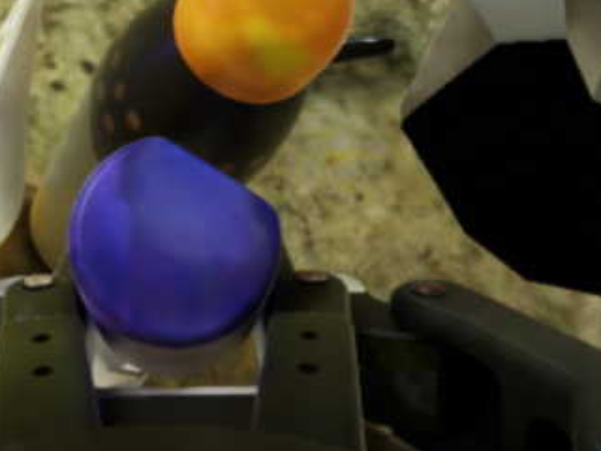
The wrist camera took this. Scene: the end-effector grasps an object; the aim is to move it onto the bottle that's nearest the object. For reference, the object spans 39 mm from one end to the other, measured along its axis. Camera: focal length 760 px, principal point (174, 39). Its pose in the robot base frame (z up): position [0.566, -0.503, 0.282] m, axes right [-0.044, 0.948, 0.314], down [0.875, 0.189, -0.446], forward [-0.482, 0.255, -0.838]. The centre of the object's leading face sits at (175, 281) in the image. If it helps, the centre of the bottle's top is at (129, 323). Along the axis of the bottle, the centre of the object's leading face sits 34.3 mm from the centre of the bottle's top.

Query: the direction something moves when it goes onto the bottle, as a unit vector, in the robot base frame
[0.00, 0.00, -1.00]
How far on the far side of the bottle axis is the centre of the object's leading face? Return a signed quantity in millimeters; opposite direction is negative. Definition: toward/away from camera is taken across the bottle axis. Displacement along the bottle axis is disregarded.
+1.5
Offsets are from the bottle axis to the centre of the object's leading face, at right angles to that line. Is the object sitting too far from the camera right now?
Yes
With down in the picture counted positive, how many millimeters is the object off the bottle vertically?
-3.2 mm
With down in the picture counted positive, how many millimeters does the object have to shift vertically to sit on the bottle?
3.2 mm
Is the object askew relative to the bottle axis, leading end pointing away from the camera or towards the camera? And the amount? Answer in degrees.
Away, 15.9 degrees
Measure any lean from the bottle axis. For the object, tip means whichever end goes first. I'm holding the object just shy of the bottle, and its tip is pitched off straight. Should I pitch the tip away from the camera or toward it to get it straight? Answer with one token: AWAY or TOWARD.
TOWARD
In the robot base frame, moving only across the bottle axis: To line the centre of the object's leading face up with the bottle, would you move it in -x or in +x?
+x
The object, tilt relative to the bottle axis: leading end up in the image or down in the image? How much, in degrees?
Down, 9.3 degrees
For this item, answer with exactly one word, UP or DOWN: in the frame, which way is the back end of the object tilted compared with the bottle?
UP
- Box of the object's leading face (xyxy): [87, 196, 263, 376]
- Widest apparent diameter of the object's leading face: 181 px
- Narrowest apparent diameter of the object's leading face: 176 px
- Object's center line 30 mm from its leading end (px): (175, 244)
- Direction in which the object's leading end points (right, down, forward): [0.00, 0.48, 0.88]
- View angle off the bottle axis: 16.8 degrees
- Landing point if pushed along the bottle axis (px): (129, 307)
